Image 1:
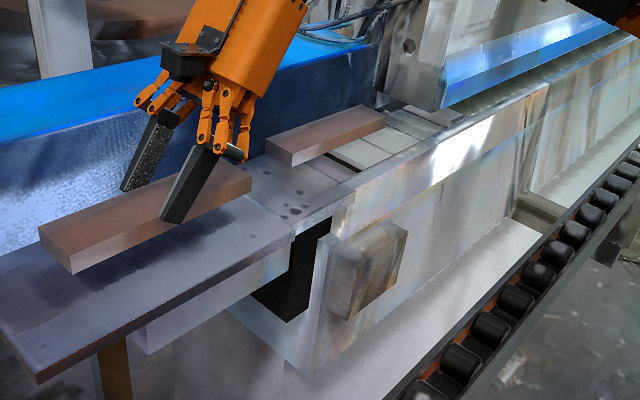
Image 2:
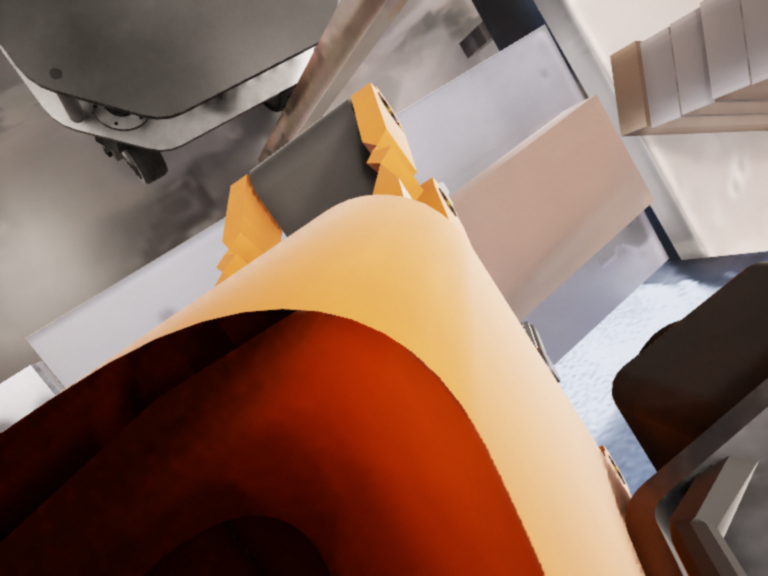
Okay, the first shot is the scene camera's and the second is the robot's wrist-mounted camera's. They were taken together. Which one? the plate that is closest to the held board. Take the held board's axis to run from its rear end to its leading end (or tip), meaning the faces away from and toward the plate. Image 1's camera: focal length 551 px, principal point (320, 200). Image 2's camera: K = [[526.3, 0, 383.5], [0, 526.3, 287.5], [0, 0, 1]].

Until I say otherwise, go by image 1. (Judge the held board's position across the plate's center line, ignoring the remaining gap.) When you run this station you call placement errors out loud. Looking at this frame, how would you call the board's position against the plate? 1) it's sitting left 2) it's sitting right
2

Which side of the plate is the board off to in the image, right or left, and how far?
Right, 13 mm

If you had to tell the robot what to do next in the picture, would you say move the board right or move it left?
I'd say move it left.

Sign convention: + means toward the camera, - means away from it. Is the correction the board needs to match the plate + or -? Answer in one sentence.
The correction is +.

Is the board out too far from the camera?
Yes
